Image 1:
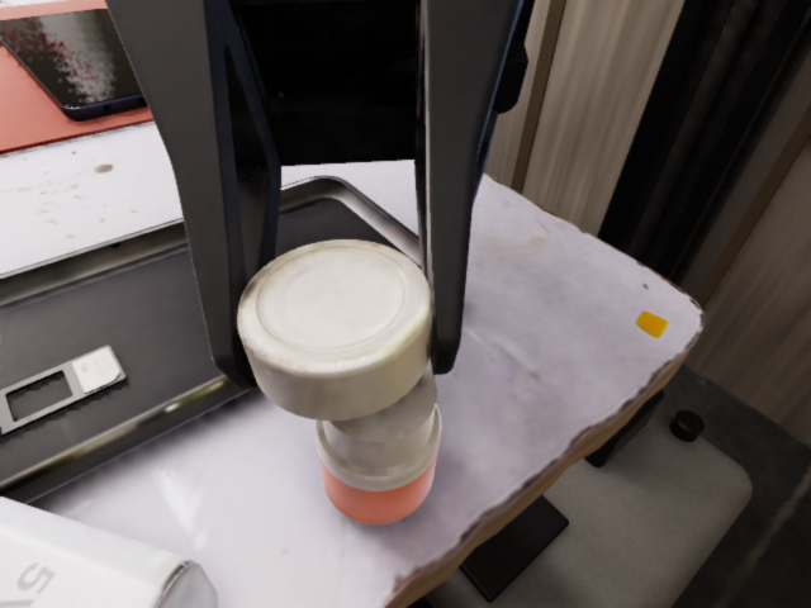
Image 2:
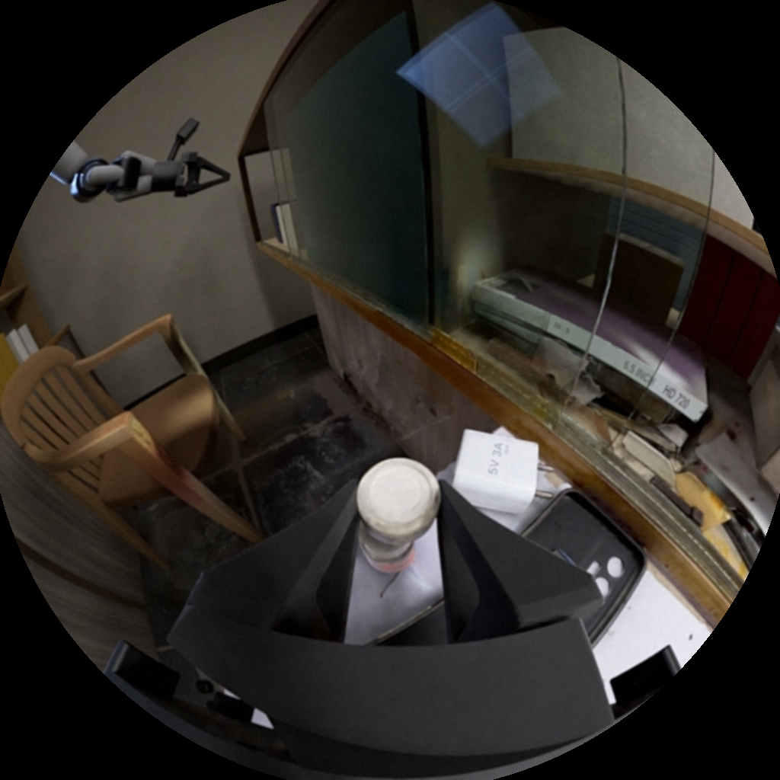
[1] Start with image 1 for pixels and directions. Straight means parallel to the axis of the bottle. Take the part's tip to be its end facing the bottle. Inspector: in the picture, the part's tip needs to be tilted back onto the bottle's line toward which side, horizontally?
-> Left

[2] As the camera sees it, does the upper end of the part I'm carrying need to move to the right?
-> Yes

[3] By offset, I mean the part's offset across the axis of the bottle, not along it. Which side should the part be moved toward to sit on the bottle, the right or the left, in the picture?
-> right

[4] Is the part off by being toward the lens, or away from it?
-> Toward the lens, 3 mm.

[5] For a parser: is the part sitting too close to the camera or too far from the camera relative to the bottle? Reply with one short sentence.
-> It is too close to the camera.

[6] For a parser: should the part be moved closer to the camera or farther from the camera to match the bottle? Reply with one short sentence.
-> It should be moved farther from the camera.
